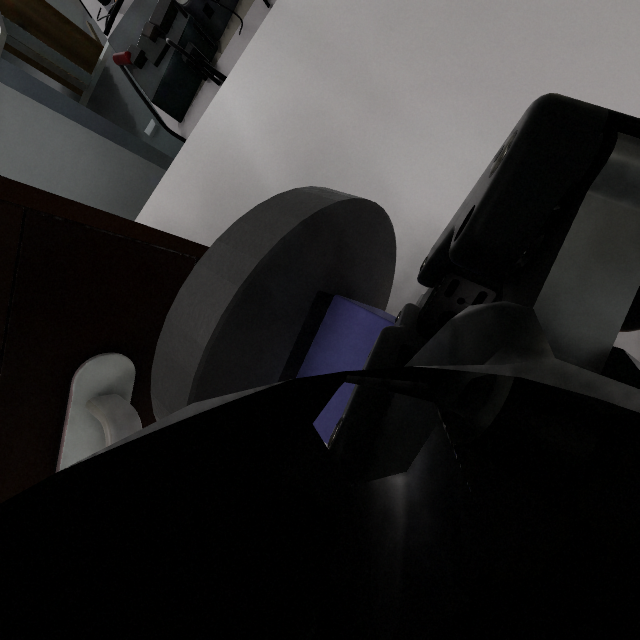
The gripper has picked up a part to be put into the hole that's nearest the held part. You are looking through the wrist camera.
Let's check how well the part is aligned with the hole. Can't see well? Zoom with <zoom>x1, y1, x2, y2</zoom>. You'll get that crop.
<zoom>160, 190, 420, 450</zoom>
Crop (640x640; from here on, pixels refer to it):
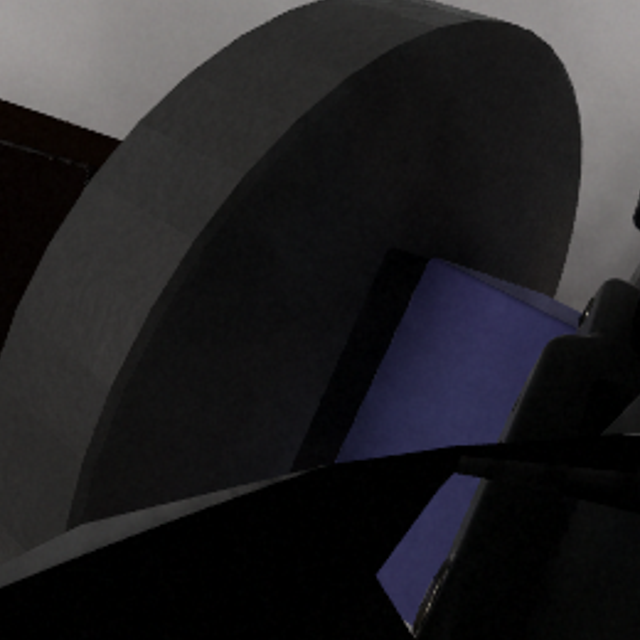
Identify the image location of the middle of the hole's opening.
[402, 399]
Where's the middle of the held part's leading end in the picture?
[434, 396]
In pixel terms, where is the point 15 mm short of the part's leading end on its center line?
[490, 431]
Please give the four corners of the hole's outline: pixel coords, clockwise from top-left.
[388, 246], [512, 283], [410, 497], [252, 554]
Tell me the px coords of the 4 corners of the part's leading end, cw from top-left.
[429, 254], [537, 291], [437, 491], [298, 534]
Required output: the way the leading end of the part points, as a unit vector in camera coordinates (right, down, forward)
[-0.76, -0.44, 0.48]
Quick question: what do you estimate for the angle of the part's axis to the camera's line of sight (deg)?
68 degrees
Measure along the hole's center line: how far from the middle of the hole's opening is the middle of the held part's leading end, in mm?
2 mm
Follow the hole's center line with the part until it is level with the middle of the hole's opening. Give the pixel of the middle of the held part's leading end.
[426, 391]
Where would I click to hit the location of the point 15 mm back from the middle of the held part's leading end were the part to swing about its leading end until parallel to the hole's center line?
[491, 430]
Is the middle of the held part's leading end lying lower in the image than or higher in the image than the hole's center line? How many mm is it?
Higher, 4 mm
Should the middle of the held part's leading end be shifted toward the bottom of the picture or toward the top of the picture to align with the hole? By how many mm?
Down, 4 mm
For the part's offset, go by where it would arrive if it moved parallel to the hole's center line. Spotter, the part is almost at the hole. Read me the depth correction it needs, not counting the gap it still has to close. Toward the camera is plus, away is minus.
+9 mm
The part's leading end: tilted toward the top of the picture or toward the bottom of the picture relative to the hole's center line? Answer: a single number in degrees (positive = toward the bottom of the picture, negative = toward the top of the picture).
-1
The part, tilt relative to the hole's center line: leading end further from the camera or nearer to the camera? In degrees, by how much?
Further, 1 degree
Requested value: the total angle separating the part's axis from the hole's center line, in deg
2 degrees
